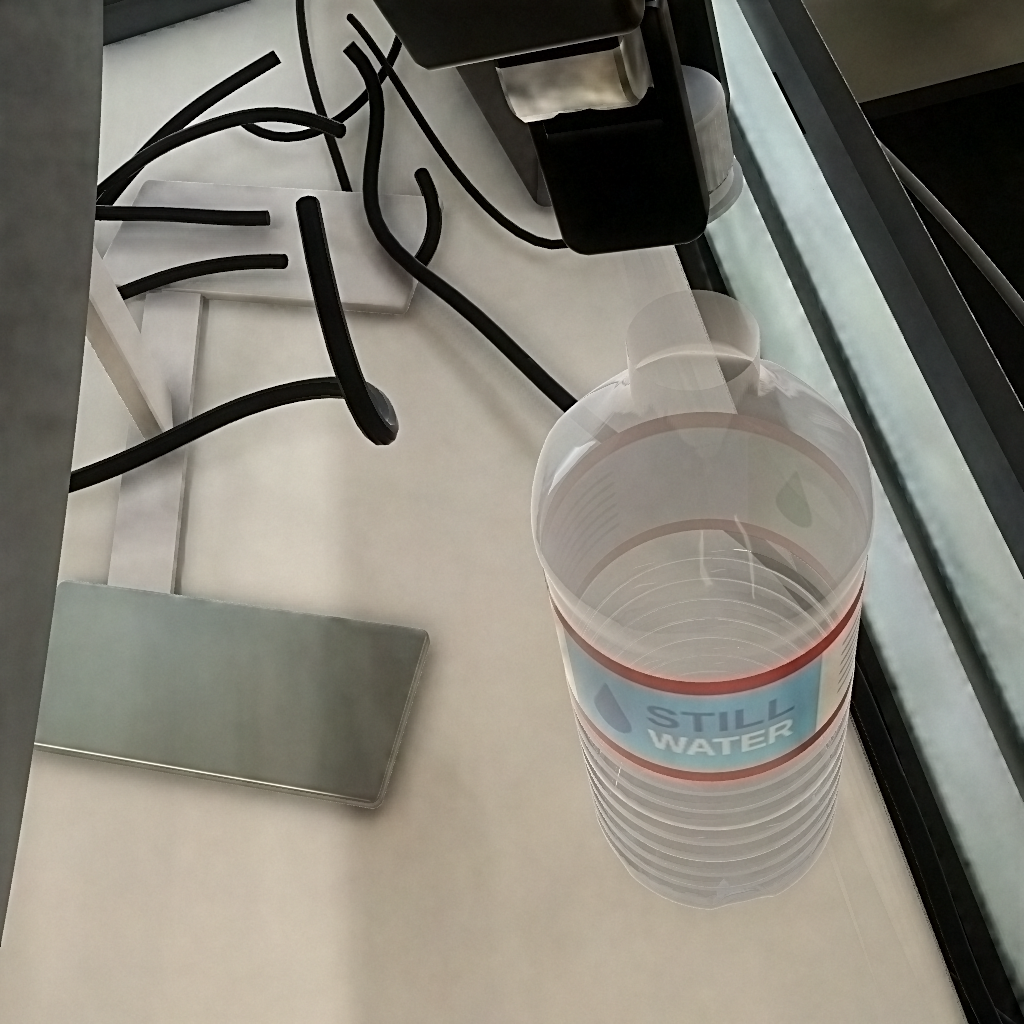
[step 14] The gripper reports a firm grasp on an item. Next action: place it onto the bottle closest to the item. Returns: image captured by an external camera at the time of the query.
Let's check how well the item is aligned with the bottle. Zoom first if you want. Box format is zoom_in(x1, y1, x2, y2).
zoom_in(490, 80, 950, 540)
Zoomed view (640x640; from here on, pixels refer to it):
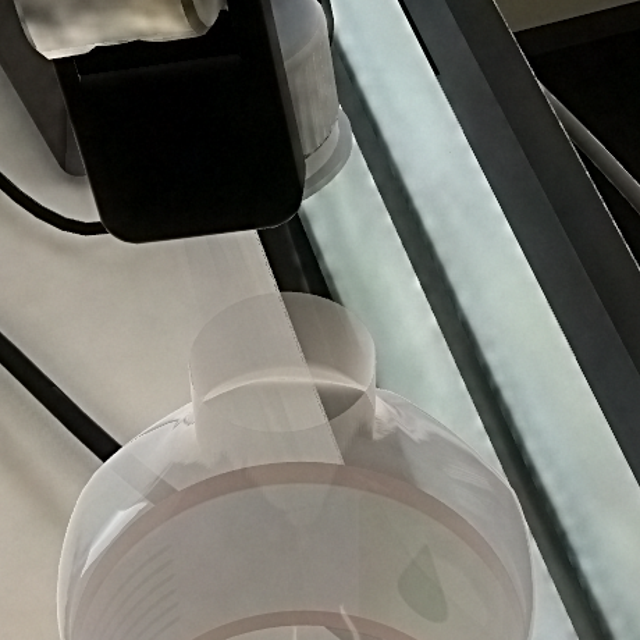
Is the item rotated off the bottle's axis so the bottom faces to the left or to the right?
Right
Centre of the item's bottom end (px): (232, 162)
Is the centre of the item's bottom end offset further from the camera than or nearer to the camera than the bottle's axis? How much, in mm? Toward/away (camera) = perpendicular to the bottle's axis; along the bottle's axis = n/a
10 mm further
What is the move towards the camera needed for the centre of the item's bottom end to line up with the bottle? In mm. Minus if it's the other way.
10
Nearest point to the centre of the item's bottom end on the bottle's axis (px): (275, 224)
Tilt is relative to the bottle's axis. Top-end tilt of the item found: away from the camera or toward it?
The top end is tilted 12° away from the camera.
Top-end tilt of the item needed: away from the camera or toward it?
The top end needs tilting 12° toward the camera.
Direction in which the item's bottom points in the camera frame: [0.24, 0.72, 0.66]
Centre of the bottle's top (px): (284, 425)
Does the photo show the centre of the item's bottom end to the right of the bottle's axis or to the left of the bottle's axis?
Left
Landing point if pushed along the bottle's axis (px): (246, 365)
